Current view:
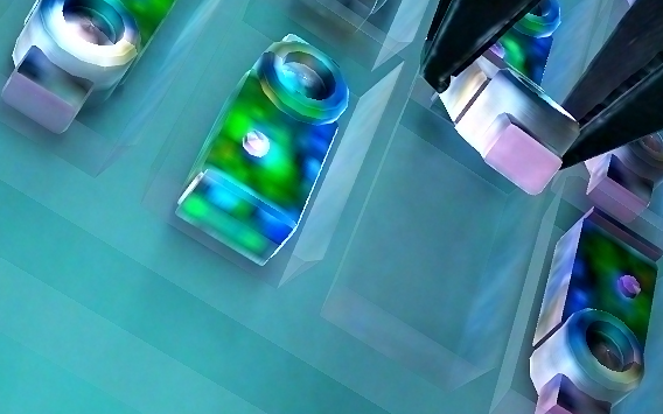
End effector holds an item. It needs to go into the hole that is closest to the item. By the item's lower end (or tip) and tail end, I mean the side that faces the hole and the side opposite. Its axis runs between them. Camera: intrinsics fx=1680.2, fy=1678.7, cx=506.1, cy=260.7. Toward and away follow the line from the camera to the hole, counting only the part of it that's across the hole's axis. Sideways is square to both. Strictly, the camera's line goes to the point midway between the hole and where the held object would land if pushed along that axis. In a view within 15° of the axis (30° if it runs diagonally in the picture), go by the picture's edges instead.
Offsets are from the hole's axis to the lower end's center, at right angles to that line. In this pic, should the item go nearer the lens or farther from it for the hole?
Nearer
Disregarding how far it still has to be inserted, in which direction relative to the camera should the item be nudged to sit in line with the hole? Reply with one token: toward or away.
toward
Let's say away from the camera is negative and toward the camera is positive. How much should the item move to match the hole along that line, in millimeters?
+1.3 mm
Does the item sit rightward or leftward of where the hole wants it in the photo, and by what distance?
Leftward, 2.9 mm
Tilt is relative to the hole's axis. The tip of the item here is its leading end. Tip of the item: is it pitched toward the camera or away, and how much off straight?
Toward, 30.9°
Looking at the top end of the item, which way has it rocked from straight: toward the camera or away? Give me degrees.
Away from the camera, 30.9°
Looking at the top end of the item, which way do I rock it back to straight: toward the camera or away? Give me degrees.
Toward the camera, 30.9°
